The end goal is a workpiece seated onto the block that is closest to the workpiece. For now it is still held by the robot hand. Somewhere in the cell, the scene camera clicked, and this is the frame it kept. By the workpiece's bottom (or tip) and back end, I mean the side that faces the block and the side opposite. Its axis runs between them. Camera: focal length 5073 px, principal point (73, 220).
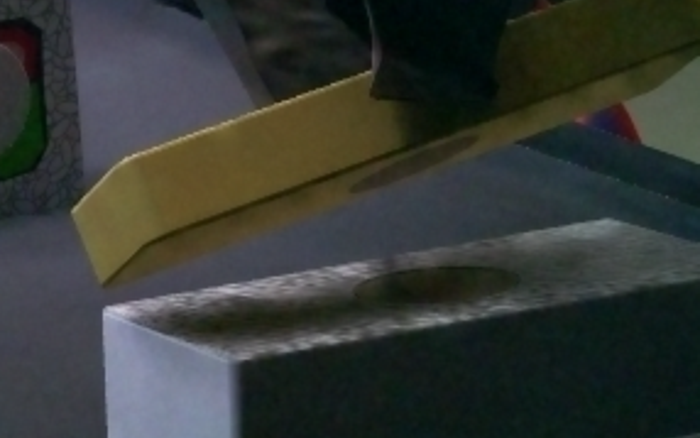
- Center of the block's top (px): (433, 284)
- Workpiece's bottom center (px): (414, 164)
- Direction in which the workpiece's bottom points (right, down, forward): [0.38, 0.92, -0.14]
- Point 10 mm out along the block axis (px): (427, 201)
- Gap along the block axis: 14.7 mm
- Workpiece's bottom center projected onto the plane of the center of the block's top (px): (422, 287)
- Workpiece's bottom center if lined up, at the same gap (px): (425, 162)
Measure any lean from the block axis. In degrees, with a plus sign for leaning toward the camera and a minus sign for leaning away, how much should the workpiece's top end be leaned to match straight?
+18°
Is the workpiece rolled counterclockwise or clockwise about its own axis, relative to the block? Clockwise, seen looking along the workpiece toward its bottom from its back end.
Clockwise
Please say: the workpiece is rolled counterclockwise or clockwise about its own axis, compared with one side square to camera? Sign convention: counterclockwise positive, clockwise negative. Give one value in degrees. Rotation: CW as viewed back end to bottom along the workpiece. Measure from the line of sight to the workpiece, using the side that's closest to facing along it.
21
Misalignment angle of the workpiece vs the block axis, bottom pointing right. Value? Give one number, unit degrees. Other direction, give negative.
19
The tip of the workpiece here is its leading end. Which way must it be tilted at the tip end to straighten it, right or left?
left
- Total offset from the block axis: 1.6 mm
